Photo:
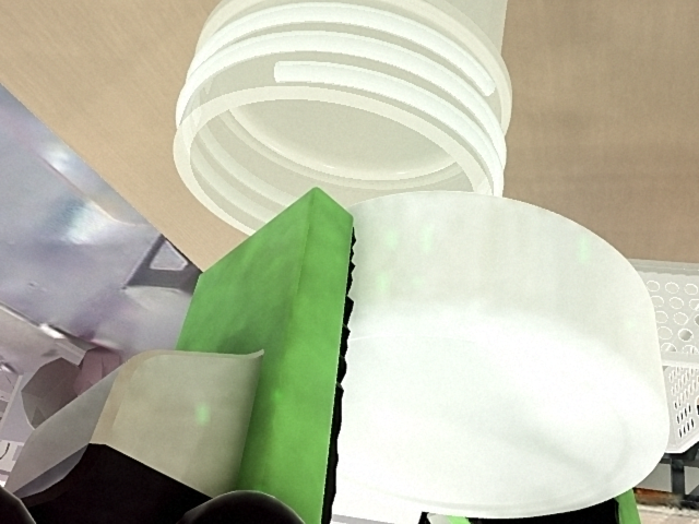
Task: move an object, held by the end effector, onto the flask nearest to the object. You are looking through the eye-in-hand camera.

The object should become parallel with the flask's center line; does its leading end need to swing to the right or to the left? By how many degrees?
left, 1°

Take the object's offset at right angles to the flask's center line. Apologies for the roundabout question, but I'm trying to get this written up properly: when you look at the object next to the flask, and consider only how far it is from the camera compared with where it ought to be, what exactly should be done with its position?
Move it closer to the camera

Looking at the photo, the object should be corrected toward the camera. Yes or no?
Yes

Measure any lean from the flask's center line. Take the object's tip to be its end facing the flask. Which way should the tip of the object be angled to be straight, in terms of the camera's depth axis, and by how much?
Toward the camera, 15°

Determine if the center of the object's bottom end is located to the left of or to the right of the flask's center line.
right
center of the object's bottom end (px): [452, 323]
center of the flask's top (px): [330, 192]
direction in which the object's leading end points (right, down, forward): [0.18, -0.75, 0.64]
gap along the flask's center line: 12.3 mm
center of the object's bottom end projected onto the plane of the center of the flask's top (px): [460, 249]
